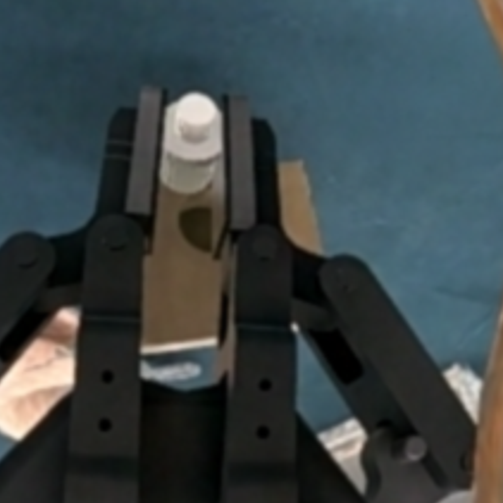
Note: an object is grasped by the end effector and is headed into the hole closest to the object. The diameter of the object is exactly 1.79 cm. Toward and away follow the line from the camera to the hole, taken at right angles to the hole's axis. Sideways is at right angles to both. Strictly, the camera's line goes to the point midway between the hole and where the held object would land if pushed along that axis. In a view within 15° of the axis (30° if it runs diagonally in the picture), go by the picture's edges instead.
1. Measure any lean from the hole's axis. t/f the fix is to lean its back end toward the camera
true
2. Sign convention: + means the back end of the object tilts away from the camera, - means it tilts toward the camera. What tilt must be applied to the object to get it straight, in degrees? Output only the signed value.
-7
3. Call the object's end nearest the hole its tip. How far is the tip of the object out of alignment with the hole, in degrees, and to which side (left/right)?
8 degrees, right
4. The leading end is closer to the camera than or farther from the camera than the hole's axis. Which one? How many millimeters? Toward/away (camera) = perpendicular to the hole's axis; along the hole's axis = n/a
farther, 2.8 mm
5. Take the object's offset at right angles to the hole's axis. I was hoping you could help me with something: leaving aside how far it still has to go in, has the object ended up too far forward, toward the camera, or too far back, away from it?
back
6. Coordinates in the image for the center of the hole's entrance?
(211, 220)
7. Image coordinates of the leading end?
(185, 170)
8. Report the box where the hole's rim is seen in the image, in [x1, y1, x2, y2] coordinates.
[177, 188, 244, 253]
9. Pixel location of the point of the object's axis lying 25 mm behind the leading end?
(195, 116)
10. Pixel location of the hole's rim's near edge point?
(196, 248)
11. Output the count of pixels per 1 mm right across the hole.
3.4
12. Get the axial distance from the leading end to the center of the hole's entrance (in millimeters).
16.8 mm
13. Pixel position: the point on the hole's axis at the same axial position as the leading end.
(223, 202)
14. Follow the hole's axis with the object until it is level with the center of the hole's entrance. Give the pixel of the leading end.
(176, 191)
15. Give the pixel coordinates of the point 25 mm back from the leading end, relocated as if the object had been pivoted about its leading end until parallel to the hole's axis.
(202, 132)
